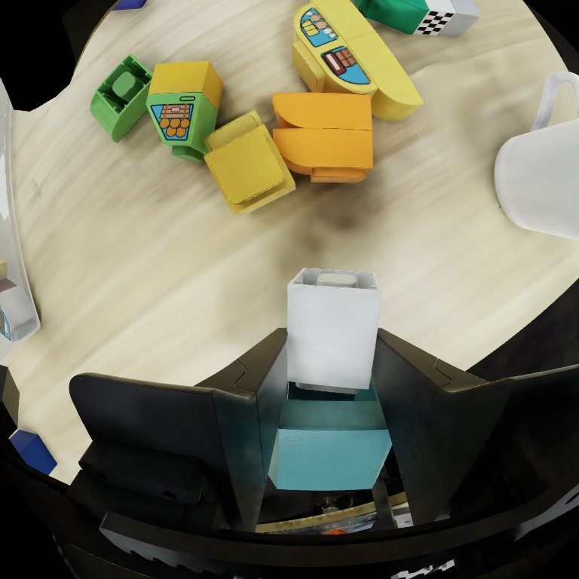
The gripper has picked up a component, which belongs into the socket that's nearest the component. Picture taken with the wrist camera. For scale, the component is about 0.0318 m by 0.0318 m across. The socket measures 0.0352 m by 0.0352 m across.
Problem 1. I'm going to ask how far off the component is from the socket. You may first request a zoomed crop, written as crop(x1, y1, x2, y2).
crop(230, 220, 420, 410)
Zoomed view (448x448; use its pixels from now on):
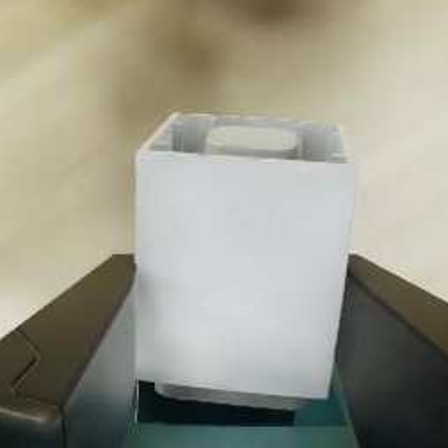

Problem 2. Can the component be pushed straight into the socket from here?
Not yet. Roll the component 11 degrees anticlockwise, as seen from its rear end. Then slide it straight in.

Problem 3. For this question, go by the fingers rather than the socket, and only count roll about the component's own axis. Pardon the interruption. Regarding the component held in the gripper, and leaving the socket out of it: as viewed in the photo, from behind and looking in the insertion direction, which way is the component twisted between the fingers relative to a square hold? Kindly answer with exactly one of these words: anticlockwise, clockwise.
clockwise

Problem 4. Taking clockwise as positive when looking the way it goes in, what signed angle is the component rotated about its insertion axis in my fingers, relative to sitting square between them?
10°

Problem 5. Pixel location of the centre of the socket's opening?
(234, 369)

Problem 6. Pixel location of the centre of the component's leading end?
(236, 365)

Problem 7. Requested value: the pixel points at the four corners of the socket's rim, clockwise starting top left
(141, 320), (309, 326), (347, 426), (135, 422)

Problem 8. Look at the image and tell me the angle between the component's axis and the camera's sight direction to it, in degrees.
59 degrees

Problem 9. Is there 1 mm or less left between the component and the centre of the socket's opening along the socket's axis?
Yes

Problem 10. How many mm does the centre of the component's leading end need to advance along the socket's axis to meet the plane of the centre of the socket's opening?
1.0 mm

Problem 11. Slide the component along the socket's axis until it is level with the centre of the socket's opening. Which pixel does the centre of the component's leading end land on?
(235, 370)
